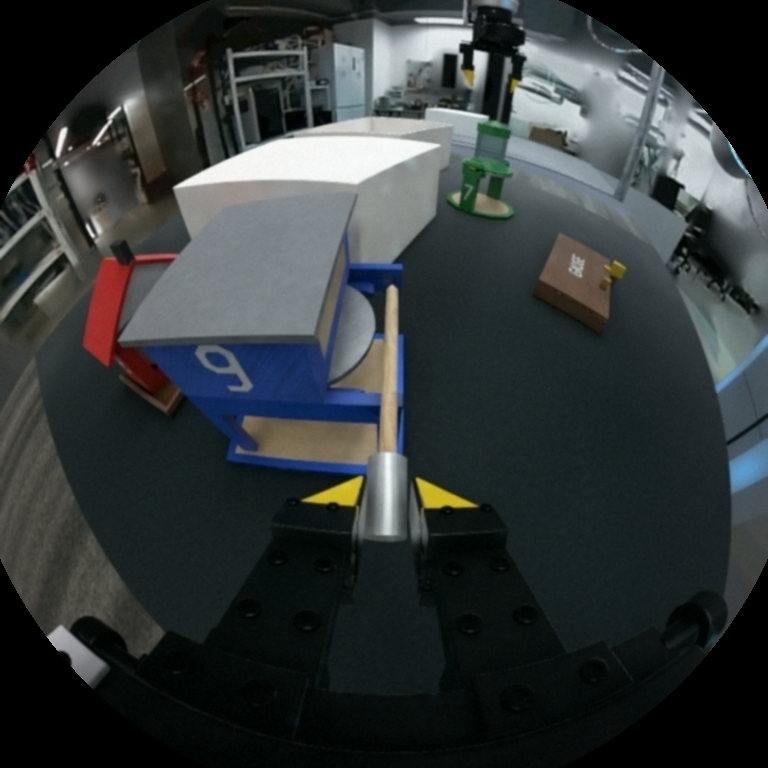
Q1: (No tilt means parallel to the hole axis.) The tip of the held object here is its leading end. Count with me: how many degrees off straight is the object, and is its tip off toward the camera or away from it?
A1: 7 degrees, away from the camera.
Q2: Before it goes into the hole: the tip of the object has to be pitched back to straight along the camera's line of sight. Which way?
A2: Toward the lens
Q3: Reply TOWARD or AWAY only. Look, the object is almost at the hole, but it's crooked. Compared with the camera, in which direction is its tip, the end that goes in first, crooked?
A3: AWAY
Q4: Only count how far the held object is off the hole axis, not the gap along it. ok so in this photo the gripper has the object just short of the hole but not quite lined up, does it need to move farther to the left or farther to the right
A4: farther to the left
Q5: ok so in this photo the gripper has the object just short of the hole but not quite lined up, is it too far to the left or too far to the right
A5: too far to the right
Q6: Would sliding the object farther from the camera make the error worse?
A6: No
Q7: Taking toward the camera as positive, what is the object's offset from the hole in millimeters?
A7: 4 mm
